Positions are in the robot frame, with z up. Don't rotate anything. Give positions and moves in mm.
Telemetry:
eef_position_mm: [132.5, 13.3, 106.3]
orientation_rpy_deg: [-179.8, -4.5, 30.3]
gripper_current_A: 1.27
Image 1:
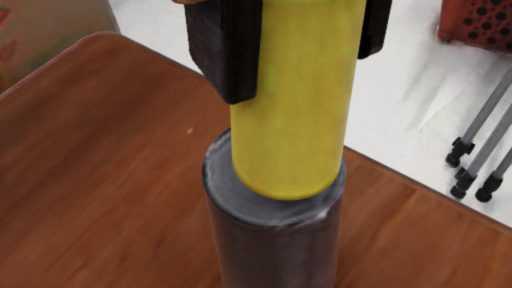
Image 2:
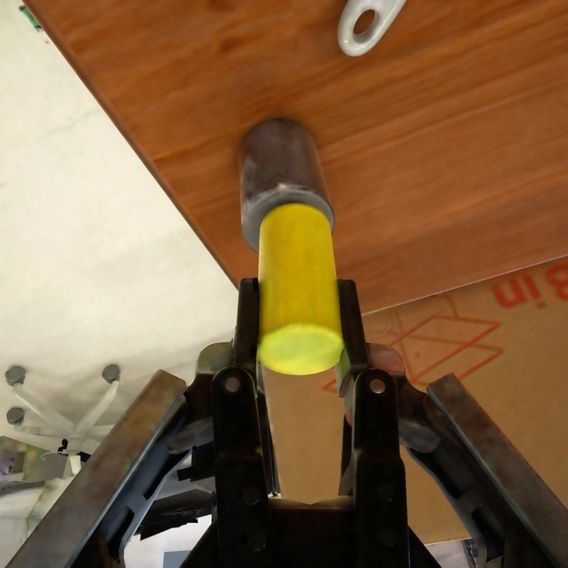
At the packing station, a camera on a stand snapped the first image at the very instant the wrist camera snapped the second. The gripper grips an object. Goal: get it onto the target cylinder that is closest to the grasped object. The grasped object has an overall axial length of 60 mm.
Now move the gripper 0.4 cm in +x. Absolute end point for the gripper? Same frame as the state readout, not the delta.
[136.5, 13.3, 106.3]
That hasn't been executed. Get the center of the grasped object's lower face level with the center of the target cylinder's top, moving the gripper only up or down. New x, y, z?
[132.5, 13.3, 94.2]
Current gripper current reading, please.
1.27 A
